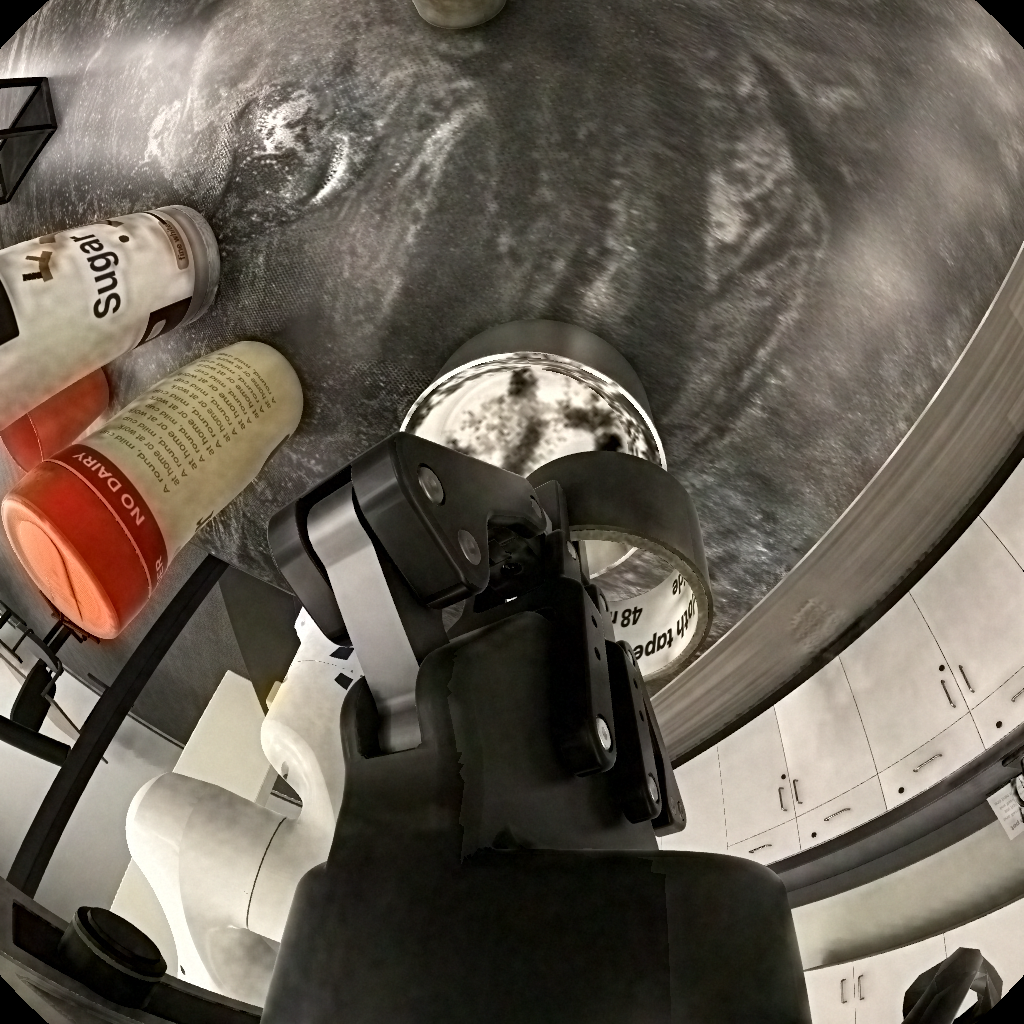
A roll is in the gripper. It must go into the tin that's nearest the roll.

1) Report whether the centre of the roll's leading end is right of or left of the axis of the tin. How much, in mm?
33.1 mm right
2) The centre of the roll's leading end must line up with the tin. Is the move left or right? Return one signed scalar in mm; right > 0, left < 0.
-33.1
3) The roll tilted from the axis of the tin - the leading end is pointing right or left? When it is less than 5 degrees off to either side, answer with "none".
none
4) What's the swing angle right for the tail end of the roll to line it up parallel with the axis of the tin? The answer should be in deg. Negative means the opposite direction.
4
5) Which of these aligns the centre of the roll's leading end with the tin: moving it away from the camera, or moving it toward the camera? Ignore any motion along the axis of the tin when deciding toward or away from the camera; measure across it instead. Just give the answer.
toward
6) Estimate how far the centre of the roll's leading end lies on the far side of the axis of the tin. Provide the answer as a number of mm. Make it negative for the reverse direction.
21.3
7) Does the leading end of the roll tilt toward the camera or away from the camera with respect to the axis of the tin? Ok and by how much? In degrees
0 degrees
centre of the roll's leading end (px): (601, 539)
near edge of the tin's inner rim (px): (528, 357)
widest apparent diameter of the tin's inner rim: 265 px
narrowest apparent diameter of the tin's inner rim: 224 px
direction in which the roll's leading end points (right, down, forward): [0.19, -0.57, 0.80]
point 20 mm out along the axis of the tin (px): (522, 515)
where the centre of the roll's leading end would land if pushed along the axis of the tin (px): (601, 532)
